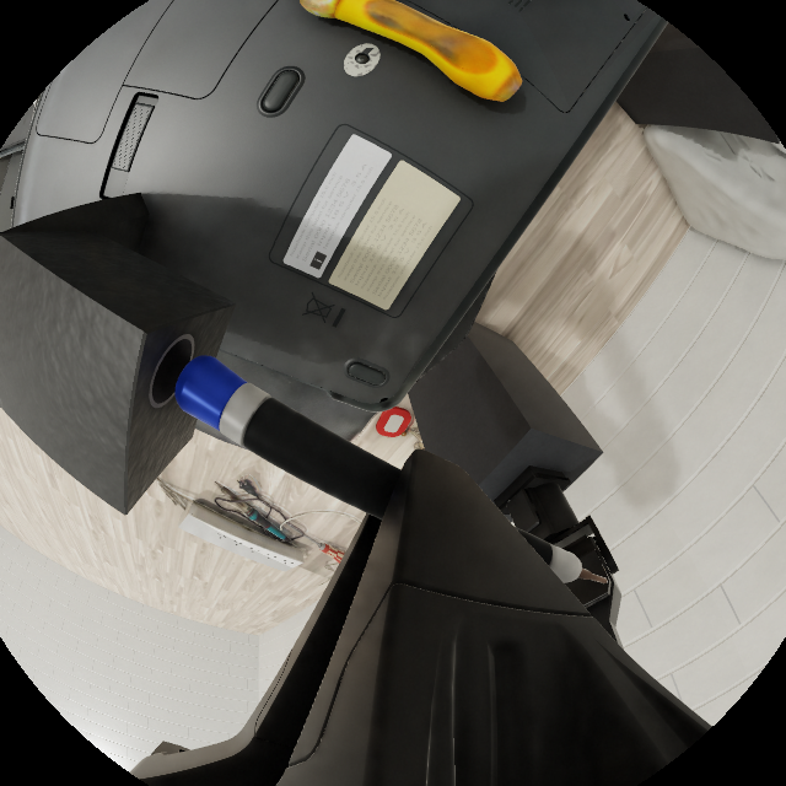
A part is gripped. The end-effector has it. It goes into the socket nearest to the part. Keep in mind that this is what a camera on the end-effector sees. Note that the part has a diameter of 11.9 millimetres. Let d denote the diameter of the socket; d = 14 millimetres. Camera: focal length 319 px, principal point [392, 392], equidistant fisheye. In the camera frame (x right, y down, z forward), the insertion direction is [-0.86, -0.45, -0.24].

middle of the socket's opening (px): [172, 371]
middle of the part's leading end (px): [190, 378]
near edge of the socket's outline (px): [160, 364]
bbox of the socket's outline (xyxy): [152, 339, 191, 403]
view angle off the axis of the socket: 66.8°
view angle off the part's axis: 62.0°
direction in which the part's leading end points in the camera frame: [-0.87, -0.48, -0.09]
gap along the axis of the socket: 4.4 mm
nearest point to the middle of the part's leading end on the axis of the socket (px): [189, 381]
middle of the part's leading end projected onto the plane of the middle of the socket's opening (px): [173, 368]
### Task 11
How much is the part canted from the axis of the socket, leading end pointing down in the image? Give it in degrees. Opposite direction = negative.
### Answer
-3.9
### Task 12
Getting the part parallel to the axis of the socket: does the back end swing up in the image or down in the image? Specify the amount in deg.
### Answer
up, 3.9°
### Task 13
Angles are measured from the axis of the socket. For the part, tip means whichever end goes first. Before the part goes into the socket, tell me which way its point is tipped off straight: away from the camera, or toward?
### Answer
Away
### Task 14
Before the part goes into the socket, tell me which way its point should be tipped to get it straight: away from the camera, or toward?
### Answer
Toward
